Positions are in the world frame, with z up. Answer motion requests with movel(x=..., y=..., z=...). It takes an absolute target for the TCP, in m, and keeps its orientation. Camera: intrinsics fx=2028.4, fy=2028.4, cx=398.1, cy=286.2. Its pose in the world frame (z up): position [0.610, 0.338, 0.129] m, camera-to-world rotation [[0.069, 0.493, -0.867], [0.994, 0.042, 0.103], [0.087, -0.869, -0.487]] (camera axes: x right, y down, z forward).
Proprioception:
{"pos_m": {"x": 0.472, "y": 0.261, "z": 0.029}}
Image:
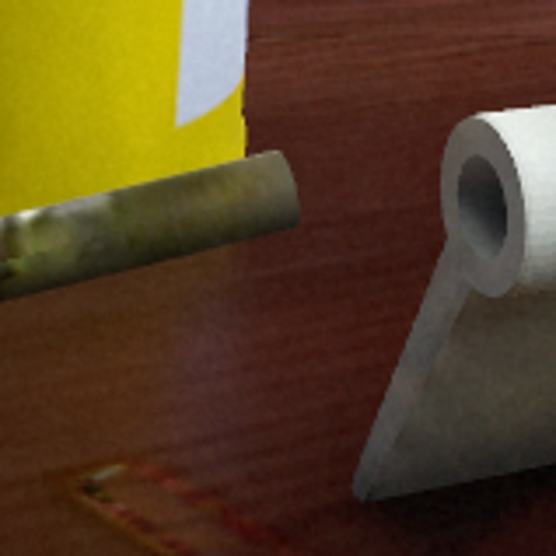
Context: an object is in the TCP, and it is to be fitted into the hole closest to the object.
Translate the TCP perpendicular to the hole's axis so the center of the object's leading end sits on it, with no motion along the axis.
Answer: movel(x=0.480, y=0.264, z=0.029)
